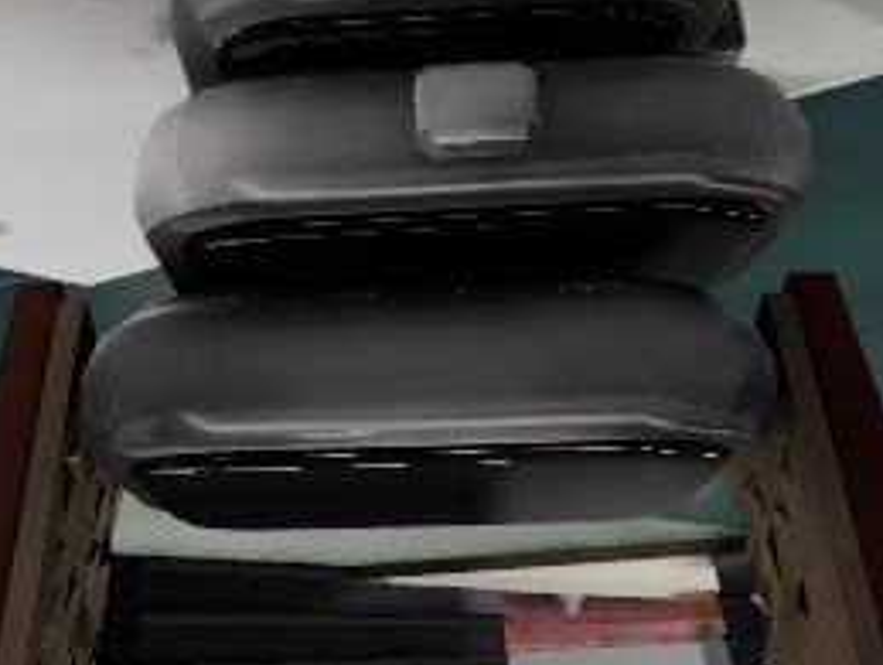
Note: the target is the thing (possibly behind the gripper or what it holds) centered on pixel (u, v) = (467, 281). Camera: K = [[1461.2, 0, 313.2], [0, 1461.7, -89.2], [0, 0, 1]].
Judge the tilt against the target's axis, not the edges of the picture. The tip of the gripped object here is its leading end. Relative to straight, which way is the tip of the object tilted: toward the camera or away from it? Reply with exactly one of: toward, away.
away
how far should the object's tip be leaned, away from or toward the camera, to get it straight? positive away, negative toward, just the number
-2°
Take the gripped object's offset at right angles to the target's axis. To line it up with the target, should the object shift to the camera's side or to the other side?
the camera's side
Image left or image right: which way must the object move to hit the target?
Image right
